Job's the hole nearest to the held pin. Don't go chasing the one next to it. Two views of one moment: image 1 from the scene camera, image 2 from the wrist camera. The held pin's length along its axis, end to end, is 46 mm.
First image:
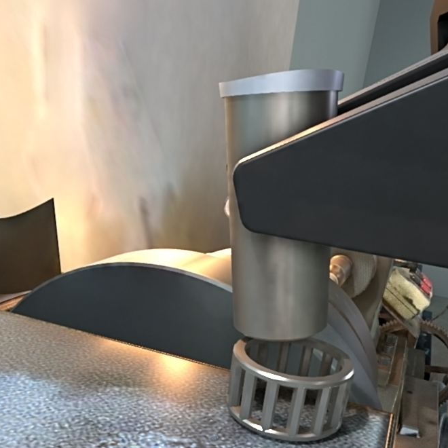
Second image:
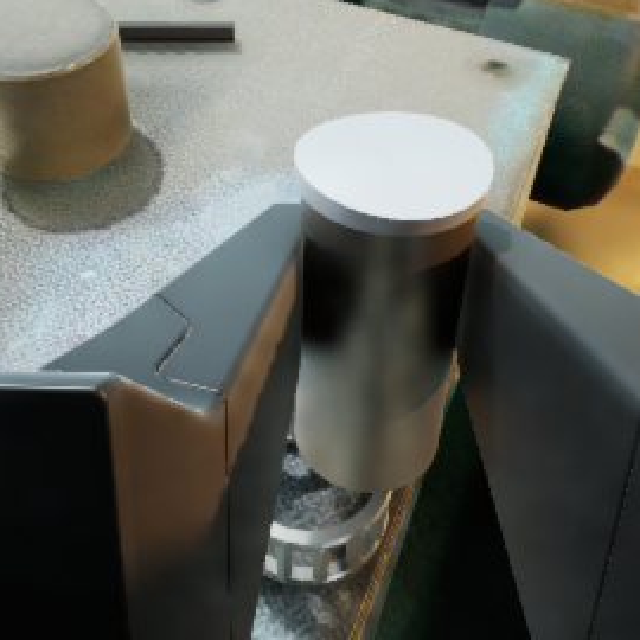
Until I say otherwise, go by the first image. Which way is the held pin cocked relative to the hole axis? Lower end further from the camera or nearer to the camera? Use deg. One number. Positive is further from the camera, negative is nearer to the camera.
2

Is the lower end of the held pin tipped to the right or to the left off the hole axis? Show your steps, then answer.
Lower end at [280, 324]
30 mm back along its center line: [280, 173]
If it were straight, that would be at [306, 174]
The difference has a component of 25.2 px to the left
At about 5.35 px/mm, that's 25.2 / 5.35 = 4.7 mm
Its rear end leans asin(4.7 / 30) = 9° that way, so its lower end points to the right
=> Right

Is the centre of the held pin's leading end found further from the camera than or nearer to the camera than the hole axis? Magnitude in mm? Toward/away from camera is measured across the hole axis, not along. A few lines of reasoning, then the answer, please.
The first image: lower end at [280, 324], hole at [294, 354]
The second image: lower end at [365, 434], hole at [307, 459]
Let g be the gap along the axis, d the offset away from the first image's camera, and s the offset to the right in the first image
s ≈ -3.9 mm
In the first image it looks 5.8 mm out along the axis: 0.93 g + 0.38 d + 0.01 s = 5.8
In the second image it looks 7.9 mm across the axis (right is positive): 0.98 d - 0.18 s = 7.9
Solving: g = 3.3 mm, d = 7.3 mm
=> Further, 7.3 mm
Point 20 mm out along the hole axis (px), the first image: [312, 256]
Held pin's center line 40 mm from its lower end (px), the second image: [388, 199]
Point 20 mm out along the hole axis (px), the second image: [311, 378]
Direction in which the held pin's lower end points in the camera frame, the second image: [-0.02, 0.83, 0.56]
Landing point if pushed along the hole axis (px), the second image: [364, 446]
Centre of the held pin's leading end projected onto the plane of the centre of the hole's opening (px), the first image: [277, 338]
